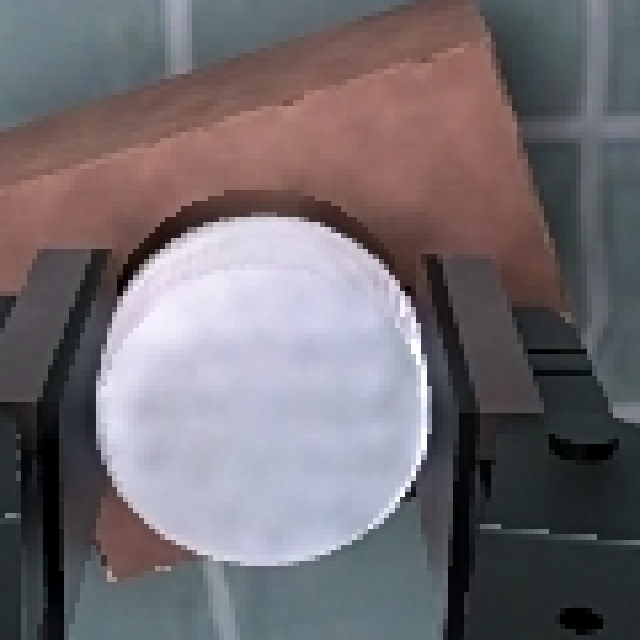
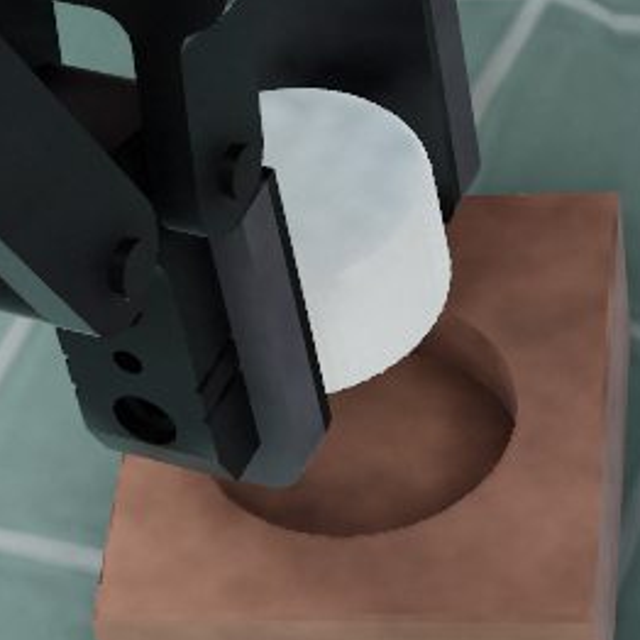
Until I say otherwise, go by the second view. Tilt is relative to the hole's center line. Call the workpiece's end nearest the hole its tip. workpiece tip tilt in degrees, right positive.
2
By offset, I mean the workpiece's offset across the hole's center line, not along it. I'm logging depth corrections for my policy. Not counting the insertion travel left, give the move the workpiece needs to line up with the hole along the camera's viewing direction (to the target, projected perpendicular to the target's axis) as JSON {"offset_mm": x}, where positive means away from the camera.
{"offset_mm": -3}
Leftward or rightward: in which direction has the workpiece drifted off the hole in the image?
Leftward
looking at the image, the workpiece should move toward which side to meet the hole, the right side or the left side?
the right side
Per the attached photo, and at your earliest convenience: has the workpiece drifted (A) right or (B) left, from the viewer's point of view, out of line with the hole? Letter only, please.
B
